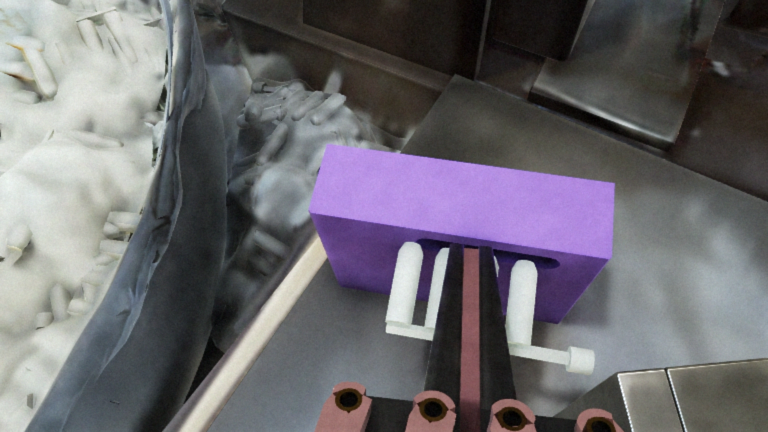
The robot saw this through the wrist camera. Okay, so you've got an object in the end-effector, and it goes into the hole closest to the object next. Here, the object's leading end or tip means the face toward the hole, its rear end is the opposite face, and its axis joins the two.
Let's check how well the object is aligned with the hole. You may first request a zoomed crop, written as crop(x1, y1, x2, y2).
crop(360, 130, 660, 430)
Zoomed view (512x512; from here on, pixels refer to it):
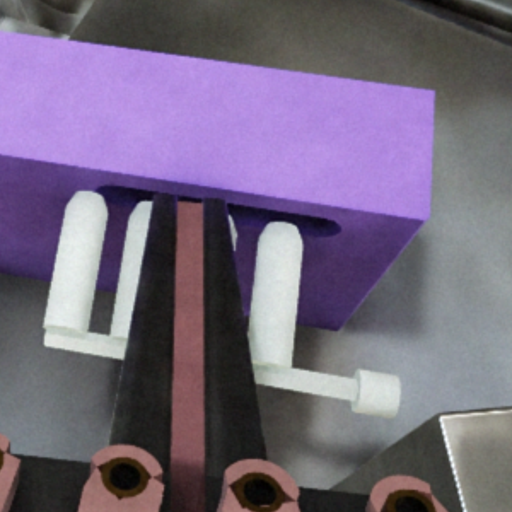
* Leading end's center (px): [184, 211]
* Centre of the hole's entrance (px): [215, 211]
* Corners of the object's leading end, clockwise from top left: [71, 187], [304, 224], [297, 235], [72, 199]
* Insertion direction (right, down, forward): [0.20, -0.89, 0.41]
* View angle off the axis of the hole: 68°
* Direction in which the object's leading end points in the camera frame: [0.19, -0.91, 0.36]
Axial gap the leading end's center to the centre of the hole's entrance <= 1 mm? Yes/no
Yes
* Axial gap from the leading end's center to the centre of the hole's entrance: 0.6 mm
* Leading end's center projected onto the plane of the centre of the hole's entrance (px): [185, 208]
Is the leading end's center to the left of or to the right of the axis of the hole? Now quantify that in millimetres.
Left, 6.1 mm
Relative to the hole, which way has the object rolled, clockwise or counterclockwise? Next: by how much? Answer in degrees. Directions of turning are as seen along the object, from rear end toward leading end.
Clockwise, 1°
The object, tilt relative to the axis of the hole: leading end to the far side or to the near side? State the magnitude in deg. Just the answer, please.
Near side, 3°
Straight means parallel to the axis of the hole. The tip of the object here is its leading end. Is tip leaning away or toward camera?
toward
